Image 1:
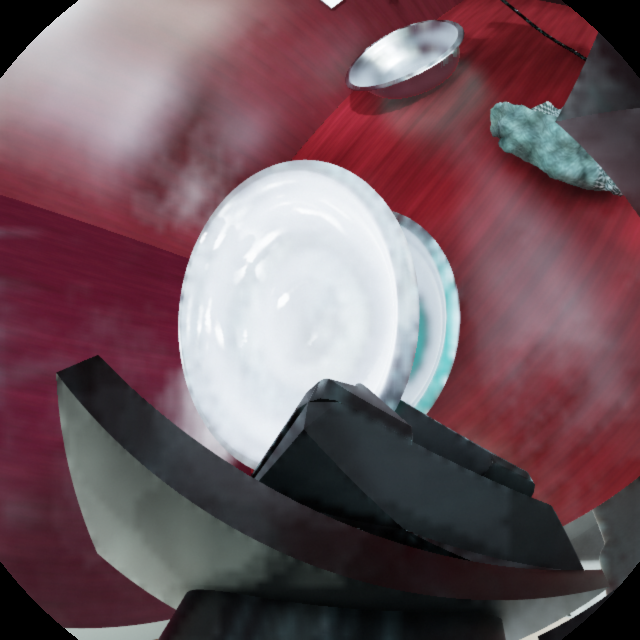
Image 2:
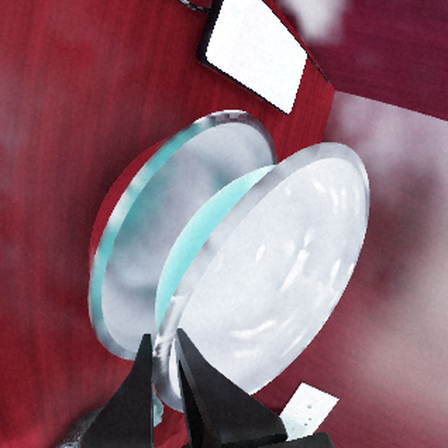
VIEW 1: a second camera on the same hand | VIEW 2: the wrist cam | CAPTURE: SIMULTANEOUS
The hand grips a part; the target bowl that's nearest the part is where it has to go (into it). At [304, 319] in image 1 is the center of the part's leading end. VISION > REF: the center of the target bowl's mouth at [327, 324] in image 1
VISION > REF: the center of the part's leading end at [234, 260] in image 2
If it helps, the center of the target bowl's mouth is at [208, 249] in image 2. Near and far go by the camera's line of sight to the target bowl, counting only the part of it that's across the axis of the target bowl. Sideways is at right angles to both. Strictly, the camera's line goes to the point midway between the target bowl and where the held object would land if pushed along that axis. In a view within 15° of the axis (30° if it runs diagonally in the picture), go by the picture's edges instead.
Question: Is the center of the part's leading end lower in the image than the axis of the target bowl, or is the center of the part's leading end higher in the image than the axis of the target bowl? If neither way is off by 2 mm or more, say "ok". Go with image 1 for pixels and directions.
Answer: ok
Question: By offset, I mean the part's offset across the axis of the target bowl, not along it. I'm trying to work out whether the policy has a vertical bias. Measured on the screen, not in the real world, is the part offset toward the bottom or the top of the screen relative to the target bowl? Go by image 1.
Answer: Bottom
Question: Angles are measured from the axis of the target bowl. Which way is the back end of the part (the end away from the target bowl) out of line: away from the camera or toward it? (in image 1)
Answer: Toward it
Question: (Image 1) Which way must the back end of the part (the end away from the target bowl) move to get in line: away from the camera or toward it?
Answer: Away from the camera
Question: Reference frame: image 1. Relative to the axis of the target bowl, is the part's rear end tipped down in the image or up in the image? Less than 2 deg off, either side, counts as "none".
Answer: Down
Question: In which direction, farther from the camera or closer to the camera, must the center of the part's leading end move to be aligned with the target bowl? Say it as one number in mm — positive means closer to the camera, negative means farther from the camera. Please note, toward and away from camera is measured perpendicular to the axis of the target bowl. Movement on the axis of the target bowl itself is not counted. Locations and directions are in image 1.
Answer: 1.4
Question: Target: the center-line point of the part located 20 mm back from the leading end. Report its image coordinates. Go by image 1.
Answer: [283, 317]
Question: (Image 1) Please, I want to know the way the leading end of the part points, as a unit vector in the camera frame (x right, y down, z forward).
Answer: [0.58, 0.05, 0.82]
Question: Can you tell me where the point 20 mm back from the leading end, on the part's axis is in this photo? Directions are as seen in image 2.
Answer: [256, 275]
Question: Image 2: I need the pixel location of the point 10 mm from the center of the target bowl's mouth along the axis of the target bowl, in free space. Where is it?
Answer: [219, 255]
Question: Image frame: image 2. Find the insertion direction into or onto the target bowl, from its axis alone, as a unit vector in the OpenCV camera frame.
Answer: [-0.76, -0.30, 0.58]
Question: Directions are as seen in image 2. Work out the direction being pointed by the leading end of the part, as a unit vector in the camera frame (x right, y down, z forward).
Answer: [-0.61, -0.27, 0.75]
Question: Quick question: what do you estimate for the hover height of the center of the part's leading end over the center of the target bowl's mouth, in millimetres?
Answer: 21.2
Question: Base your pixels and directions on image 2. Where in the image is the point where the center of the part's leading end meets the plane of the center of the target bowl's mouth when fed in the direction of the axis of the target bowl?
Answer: [209, 246]
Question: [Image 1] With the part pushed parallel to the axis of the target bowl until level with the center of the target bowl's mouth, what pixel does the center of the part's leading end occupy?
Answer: [325, 325]
